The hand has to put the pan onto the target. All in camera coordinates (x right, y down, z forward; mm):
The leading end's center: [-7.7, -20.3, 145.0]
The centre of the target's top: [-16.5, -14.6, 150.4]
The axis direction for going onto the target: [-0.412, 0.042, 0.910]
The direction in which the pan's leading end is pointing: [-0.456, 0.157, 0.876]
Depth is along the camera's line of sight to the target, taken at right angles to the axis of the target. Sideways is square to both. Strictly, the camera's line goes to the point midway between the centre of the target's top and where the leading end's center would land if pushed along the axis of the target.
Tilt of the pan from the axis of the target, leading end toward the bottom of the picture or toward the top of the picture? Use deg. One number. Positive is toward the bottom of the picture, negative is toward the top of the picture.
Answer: +5

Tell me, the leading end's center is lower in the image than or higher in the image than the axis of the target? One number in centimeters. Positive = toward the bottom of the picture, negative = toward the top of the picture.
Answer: -0.24

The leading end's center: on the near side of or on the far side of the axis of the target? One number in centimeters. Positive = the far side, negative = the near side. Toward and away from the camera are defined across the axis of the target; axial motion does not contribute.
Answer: +0.74

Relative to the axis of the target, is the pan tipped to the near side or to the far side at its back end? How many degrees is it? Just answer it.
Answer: far side, 6°
